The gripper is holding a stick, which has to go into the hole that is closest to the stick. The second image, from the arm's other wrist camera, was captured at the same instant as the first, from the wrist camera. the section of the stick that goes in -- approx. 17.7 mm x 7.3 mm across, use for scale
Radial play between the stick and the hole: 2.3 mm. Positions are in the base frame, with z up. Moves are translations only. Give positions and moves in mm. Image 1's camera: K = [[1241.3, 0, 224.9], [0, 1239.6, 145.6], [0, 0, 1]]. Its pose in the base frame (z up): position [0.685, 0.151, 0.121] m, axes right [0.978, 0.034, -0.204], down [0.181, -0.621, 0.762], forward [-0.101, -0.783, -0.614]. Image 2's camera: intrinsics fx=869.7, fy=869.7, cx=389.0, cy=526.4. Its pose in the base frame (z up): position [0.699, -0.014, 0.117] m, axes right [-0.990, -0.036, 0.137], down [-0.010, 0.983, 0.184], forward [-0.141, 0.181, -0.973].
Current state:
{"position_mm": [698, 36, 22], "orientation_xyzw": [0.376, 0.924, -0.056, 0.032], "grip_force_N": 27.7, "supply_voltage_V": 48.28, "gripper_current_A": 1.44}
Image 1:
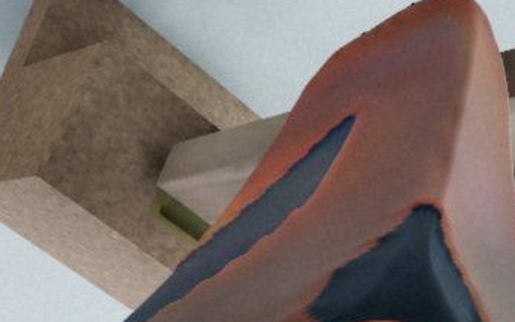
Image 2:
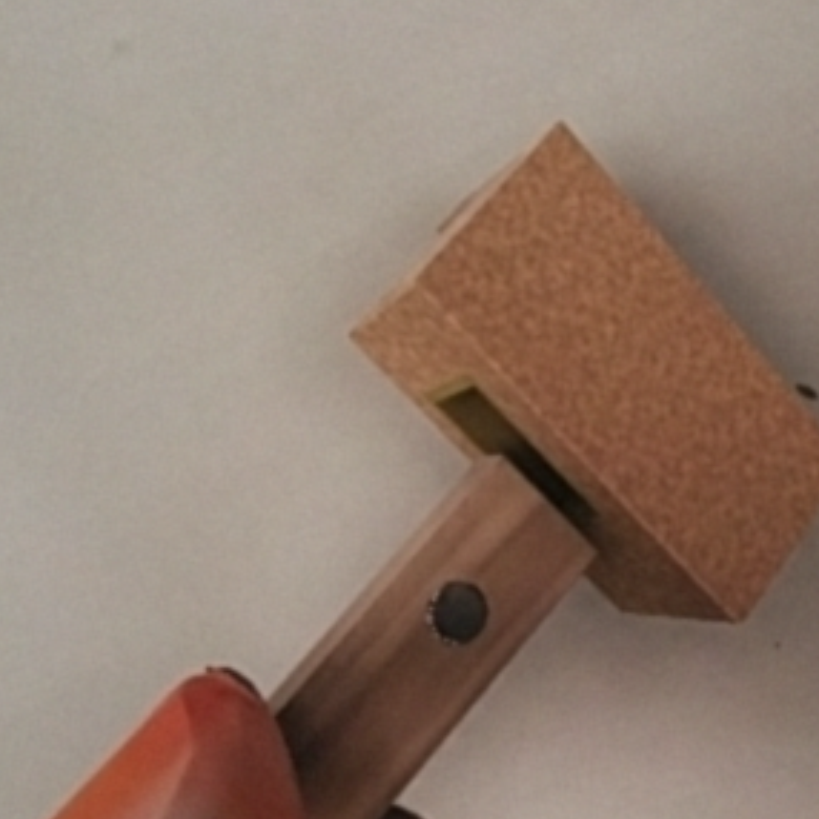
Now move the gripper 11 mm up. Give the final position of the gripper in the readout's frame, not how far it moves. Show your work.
Now at [698, 36, 22]
Move by [0, 0, 11]
x: 698 + 0 = 698
y: 36 + 0 = 36
z: 22 + 11 = 33
=> [698, 36, 33]

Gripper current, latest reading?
1.44 A
